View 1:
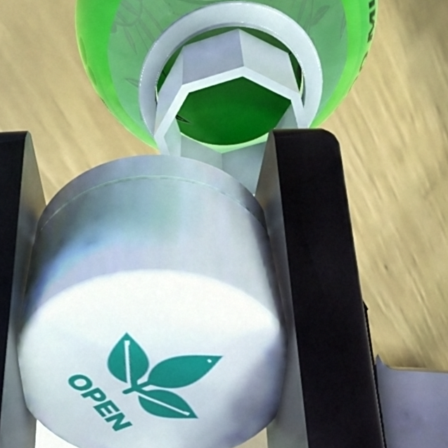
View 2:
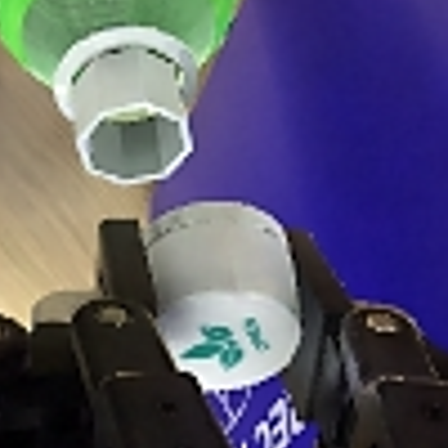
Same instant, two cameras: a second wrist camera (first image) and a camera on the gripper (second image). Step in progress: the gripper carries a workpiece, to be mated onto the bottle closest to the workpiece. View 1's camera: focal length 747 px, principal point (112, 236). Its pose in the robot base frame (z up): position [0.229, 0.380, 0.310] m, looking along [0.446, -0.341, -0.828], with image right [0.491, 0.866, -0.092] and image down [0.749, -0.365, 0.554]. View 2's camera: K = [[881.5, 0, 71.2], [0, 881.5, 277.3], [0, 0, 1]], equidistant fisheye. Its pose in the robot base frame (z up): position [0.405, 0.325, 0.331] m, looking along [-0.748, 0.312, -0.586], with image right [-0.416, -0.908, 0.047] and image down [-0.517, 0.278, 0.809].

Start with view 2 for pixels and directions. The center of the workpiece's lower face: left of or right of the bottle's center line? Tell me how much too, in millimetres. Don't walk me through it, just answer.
Right, 11 mm
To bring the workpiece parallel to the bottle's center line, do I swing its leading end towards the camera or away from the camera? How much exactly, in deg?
Towards, 5 deg
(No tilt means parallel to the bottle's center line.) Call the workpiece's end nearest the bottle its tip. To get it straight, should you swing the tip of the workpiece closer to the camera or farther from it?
closer
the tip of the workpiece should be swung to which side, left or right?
left
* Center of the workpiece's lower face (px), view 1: (152, 254)
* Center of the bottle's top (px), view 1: (233, 141)
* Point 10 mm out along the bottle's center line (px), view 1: (236, 173)
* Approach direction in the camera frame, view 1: [0.09, -0.55, 0.83]
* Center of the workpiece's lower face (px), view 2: (208, 256)
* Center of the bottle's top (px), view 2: (134, 145)
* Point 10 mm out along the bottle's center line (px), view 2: (139, 181)
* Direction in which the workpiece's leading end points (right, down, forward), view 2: [0.00, -0.76, 0.65]
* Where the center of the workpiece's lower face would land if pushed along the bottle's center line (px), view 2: (188, 143)
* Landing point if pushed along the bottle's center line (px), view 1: (161, 146)
